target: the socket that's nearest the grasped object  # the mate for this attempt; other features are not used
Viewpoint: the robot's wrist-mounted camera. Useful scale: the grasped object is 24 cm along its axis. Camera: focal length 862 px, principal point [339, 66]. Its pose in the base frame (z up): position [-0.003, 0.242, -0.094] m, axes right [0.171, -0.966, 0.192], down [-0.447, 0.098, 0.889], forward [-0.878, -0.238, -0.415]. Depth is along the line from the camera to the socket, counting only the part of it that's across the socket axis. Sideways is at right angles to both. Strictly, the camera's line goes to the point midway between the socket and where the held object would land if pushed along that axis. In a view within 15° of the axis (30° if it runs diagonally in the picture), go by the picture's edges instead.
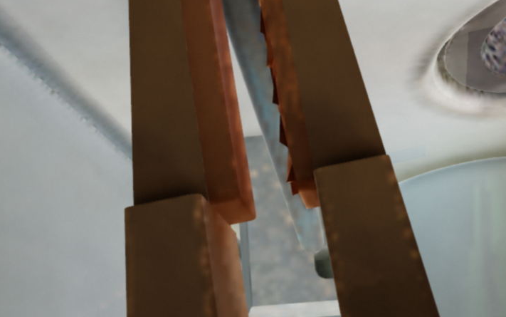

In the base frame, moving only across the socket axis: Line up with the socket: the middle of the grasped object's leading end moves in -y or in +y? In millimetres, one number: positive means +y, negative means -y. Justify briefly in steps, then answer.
Move right ≈ 8.6 mm, along [0.00, -0.76, 0.65]
Move away from the camera ≈ 3.5 mm, along [0.00, -0.65, -0.76]
y: 8.6 × -0.76 + 3.5 × -0.65 = -8.8 mm
Answer: -8.8

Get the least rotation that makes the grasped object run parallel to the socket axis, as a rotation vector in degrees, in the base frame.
[0, 3, -12]

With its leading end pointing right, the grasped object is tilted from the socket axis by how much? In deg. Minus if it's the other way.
7

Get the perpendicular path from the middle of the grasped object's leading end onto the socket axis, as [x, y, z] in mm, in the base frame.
[0.0, -8.8, 2.9]

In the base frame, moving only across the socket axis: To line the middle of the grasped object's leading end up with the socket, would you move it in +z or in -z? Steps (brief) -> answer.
Move right ≈ 8.6 mm, along [0.00, -0.76, 0.65]
Move away from the camera ≈ 3.5 mm, along [0.00, -0.65, -0.76]
z: 8.6 × 0.65 + 3.5 × -0.76 = 2.9 mm
Answer: +z

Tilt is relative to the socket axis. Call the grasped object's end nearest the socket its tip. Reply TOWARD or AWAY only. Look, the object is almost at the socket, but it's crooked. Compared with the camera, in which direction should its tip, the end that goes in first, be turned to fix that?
TOWARD

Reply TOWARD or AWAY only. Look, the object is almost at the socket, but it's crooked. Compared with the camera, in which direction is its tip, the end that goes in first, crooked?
AWAY
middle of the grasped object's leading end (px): [312, 239]
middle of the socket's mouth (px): [329, 261]
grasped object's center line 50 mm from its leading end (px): [301, 202]
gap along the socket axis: 22.2 mm
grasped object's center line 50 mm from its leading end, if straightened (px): [339, 186]
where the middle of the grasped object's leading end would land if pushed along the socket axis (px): [302, 257]
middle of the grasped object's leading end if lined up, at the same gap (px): [341, 244]
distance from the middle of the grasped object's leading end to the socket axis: 9.2 mm
